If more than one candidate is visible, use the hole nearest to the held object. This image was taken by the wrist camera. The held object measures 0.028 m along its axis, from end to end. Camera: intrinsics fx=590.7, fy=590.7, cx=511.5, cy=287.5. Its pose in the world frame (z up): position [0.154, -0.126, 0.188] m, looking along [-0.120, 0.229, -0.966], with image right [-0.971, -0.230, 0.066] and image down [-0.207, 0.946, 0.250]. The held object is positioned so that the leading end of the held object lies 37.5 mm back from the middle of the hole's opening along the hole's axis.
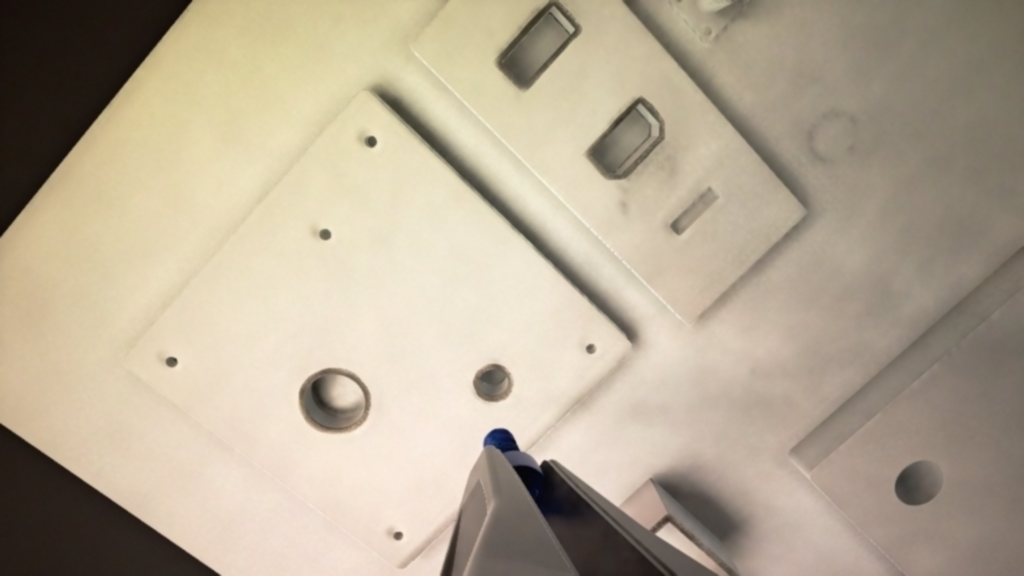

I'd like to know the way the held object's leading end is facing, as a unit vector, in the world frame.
[0.08, 0.15, -0.99]
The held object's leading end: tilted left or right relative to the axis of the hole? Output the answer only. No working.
Left
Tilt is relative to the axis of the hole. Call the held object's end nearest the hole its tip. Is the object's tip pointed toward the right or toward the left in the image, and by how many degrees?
Toward the left, 7°
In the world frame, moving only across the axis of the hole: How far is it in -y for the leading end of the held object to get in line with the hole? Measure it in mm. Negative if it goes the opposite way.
-0.3
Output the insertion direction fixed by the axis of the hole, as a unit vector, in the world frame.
[0.00, 0.00, -1.00]
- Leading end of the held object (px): [498, 442]
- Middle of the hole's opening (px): [493, 383]
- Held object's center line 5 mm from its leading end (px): [501, 450]
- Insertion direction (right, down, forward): [-0.07, -0.25, 0.97]
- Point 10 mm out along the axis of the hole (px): [494, 396]
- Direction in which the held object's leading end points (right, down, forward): [-0.17, -0.12, 0.98]
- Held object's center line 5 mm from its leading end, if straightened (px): [499, 452]
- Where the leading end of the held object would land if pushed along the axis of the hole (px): [493, 382]
